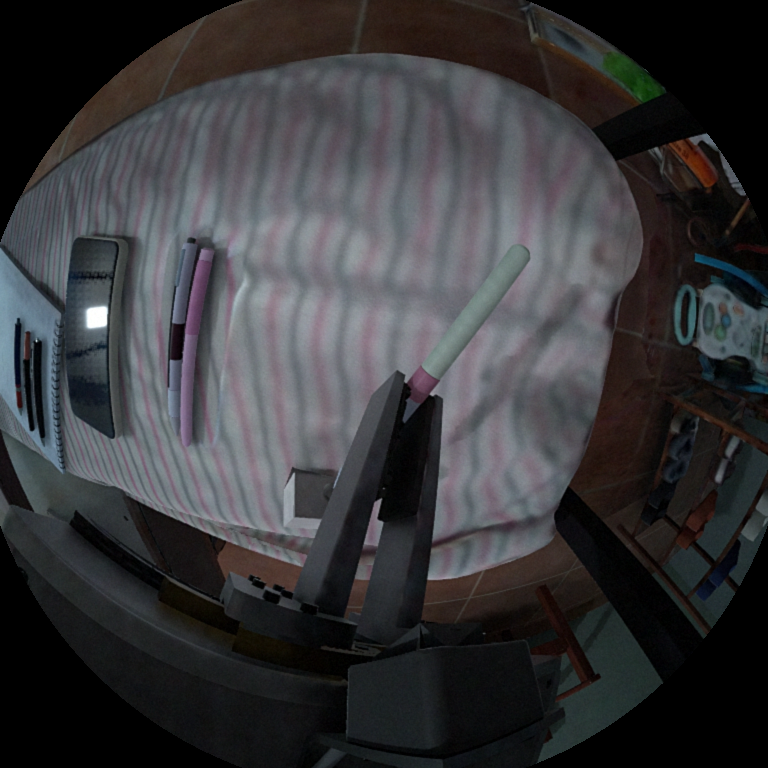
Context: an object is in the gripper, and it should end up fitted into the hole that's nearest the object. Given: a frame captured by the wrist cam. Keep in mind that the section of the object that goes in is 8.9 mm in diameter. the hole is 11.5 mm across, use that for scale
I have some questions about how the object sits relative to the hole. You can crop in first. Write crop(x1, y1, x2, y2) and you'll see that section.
crop(280, 440, 380, 540)
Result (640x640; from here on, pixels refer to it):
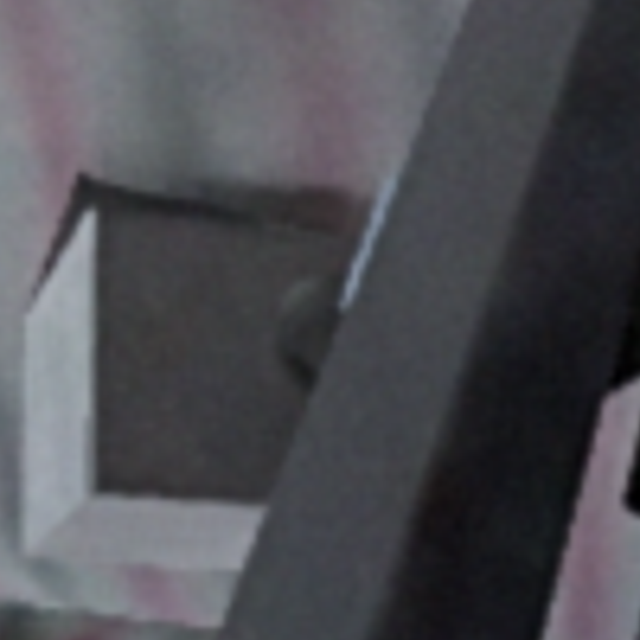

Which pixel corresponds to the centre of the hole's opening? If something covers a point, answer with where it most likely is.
(340, 339)

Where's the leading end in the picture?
(358, 310)

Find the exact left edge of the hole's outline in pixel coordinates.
(274, 326)

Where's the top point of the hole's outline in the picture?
(345, 275)

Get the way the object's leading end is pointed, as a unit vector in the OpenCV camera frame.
[-0.55, 0.75, 0.35]

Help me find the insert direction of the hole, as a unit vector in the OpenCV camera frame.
[-0.45, 0.57, 0.68]

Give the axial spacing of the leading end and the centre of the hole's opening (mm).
13.2

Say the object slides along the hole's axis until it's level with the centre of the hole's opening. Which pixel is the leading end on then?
(308, 352)

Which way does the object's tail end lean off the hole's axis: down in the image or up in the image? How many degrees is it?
Can't tell exactly from this view: somewhere between 44° up and 8° up. I'd look again from closer, or from another side.

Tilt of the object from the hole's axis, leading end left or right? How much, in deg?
Unclear from this view: probably between 21° left and 15° right. A closer look or another angle would help.

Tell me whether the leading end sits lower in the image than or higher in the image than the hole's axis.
lower

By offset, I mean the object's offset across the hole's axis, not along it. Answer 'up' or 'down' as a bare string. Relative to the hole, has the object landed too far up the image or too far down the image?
down
